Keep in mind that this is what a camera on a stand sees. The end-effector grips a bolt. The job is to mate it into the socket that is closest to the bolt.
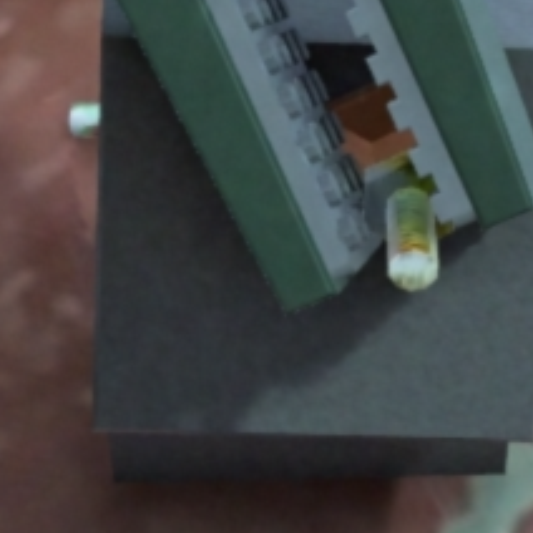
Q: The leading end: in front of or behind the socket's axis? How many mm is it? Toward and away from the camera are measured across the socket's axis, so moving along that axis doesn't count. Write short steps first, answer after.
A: Leading end at (408, 192), socket at (382, 134)
Gap along the axis ≈ 11.8 mm
Pushed straight in, it lands at (397, 143)
Its miss has a component of 11.3 px away from the viewer
Scale that way ≈ 10.11 px/mm
Offset = 11.3 / 10.11 = 1.1 mm
=> 1.1 mm behind

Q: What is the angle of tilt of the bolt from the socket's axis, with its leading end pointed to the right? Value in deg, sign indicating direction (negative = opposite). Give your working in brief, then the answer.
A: Leading end at (408, 192)
10 mm back along its center line: (416, 234)
If it were straight, that would be at (417, 237)
The difference has a component of 1.2 px to the left
At about 11.79 px/mm, that's 1.2 / 11.79 = 0.1 mm
Its rear end leans asin(0.1 / 10) = 1° that way, so its leading end points to the right
=> 1

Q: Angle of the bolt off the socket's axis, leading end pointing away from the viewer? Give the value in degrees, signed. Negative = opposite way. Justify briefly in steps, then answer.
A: If it were straight, the bolt would be seen about 23° from end-on
It's seen about 22° from end-on
Its rear end leans 23 - 22 = 1° toward the viewer, so its leading end points away from the viewer
=> 1
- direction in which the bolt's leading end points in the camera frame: [-0.01, -0.39, 0.92]
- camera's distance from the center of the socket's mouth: 26.5 cm
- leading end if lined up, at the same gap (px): (392, 183)
